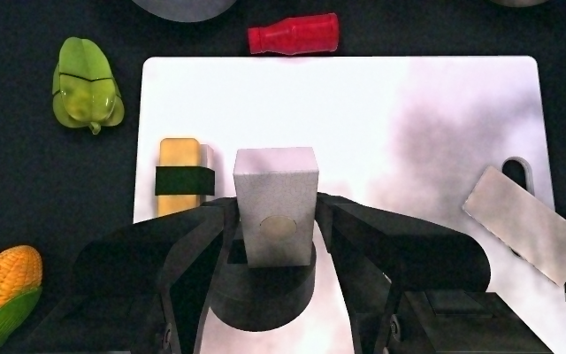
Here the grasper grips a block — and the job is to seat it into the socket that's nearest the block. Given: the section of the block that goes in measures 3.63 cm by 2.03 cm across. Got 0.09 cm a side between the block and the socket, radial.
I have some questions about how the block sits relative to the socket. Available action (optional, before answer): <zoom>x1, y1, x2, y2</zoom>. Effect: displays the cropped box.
<zoom>190, 130, 390, 330</zoom>
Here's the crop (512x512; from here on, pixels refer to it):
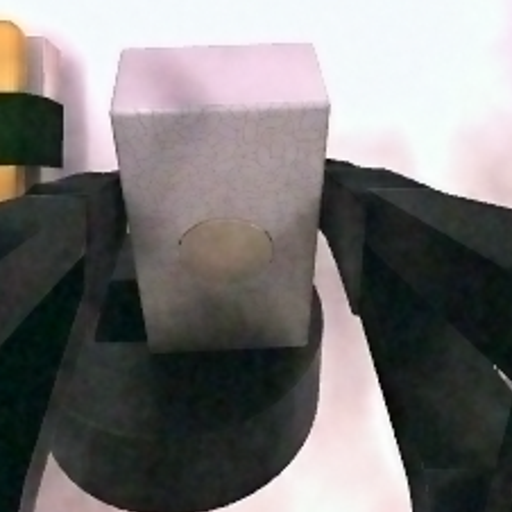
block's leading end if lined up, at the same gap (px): (176, 298)
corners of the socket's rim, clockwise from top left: (108, 280), (250, 276), (254, 338), (93, 342)
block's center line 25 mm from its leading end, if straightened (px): (224, 229)
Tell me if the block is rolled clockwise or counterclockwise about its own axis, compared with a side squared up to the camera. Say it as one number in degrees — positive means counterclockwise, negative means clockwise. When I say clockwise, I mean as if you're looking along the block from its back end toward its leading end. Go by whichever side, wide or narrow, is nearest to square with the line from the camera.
0
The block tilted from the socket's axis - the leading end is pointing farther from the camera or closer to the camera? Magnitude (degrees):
11° farther
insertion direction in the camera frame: [0.01, 0.90, 0.45]
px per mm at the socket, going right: 4.0
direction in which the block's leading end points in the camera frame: [0.01, 0.79, 0.61]
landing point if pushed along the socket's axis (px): (227, 323)
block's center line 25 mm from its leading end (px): (224, 244)
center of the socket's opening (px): (176, 307)
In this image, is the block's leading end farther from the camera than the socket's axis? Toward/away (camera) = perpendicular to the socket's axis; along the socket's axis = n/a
no
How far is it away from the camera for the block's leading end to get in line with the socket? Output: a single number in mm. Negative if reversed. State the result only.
+6.6
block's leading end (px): (227, 314)
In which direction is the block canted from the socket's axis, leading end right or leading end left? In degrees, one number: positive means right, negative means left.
+1
